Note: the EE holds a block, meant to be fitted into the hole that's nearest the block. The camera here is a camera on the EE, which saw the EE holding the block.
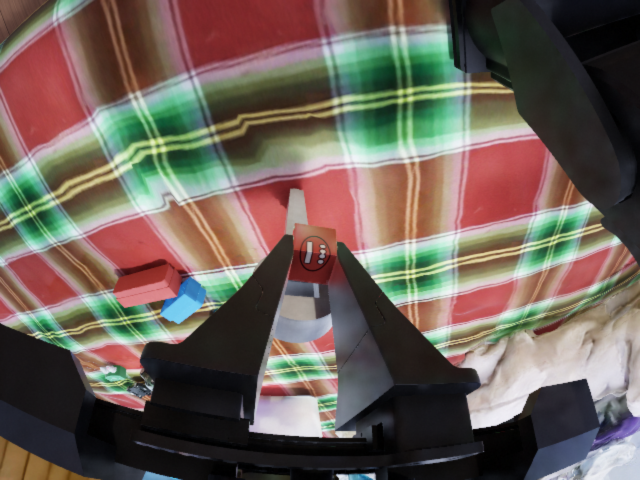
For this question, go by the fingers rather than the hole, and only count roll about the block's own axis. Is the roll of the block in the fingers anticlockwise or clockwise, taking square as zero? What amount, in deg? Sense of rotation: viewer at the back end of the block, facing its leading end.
0°
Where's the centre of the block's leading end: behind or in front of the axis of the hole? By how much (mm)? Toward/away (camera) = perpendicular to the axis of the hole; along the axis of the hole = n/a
4 mm in front
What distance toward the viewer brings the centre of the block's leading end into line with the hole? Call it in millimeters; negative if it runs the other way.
-4
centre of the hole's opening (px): [299, 281]
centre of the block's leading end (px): [307, 268]
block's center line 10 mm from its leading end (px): [312, 251]
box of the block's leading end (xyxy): [286, 252, 328, 285]
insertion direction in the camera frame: [-0.20, 0.74, 0.64]
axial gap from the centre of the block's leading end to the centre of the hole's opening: 14 mm
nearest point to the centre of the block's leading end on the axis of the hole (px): [304, 260]
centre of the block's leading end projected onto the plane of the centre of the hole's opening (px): [302, 289]
